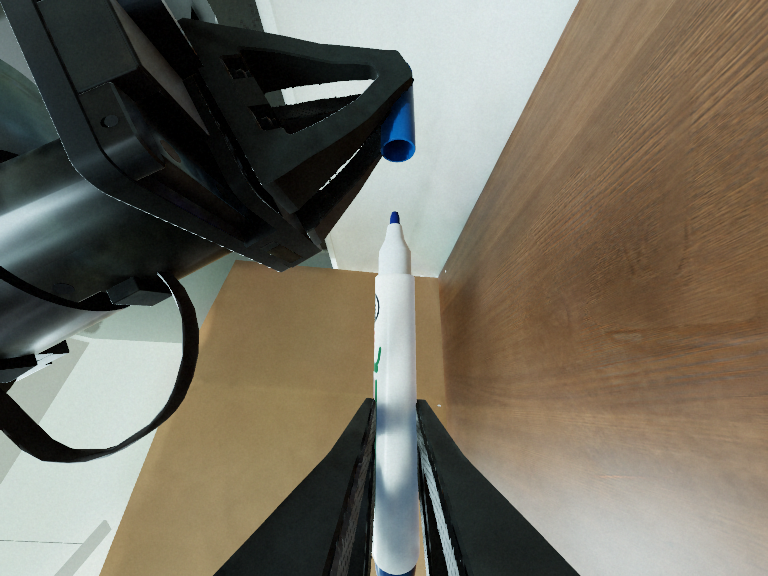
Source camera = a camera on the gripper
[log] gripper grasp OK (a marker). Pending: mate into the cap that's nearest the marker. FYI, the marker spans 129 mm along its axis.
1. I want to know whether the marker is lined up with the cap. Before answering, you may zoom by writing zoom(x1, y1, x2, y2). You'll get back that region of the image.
zoom(310, 120, 500, 310)
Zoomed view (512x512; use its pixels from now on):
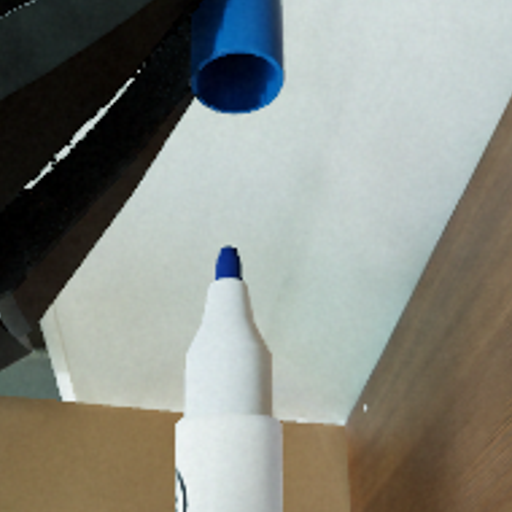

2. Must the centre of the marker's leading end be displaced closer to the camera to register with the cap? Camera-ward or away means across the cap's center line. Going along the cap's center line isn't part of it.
no

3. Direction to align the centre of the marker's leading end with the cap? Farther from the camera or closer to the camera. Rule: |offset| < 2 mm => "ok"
farther

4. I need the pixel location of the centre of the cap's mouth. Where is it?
x=237, y=83

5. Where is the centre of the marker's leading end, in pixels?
x=228, y=245

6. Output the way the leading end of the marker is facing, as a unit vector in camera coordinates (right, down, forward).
[0.01, -0.99, 0.14]

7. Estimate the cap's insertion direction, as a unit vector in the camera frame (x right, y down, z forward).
[-0.01, -0.99, 0.13]

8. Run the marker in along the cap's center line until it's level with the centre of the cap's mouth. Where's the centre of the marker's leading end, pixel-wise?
x=226, y=70
